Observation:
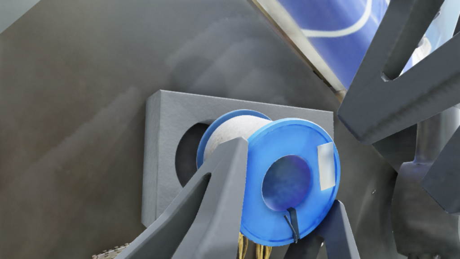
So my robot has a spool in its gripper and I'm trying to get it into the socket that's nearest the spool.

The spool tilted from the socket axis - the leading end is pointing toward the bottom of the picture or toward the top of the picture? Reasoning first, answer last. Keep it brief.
Leading end at [241, 156]
30 mm back along its center line: [272, 174]
If it were straight, that would be at [280, 156]
The difference has a component of 18.5 px toward the bottom of the picture
At about 2.47 px/mm, that's 18.5 / 2.47 = 7.5 mm
Its back end leans asin(7.5 / 30) = 14° that way, so its leading end points toward the top of the picture
Final answer: up
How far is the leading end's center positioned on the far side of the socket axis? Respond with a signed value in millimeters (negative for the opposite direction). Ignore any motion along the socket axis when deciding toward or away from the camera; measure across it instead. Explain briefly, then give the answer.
Leading end at [241, 156], socket at [215, 160]
Gap along the axis ≈ 37.3 mm
Pushed straight in, it lands at [209, 155]
Its miss has a component of 5.9 px nearer to the camera
Scale that way ≈ 1.45 px/mm
Offset = 5.9 / 1.45 = 4.1 mm
Final answer: -4.1
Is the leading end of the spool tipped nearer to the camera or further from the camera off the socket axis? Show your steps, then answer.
Leading end at [241, 156]
30 mm back along its center line: [272, 174]
If it were straight, that would be at [280, 156]
The difference has a component of 5.4 px nearer to the camera
At about 1.93 px/mm, that's 5.4 / 1.93 = 2.8 mm
Its back end leans asin(2.8 / 30) = 5° that way, so its leading end points further from the camera
Final answer: further
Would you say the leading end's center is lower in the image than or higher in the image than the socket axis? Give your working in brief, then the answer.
Leading end at [241, 156], socket at [215, 160]
Gap along the axis ≈ 37.3 mm
Pushed straight in, it lands at [209, 155]
Its miss has a component of 4.8 px toward the top of the picture
Scale that way ≈ 1.62 px/mm
Offset = 4.8 / 1.62 = 3.0 mm
Final answer: higher
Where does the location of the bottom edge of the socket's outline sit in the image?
[213, 203]
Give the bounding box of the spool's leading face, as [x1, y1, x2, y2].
[196, 109, 281, 200]
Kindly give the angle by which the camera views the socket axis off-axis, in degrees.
27
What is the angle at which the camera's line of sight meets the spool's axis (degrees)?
30
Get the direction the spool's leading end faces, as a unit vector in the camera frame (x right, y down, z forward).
[-0.39, -0.17, 0.91]
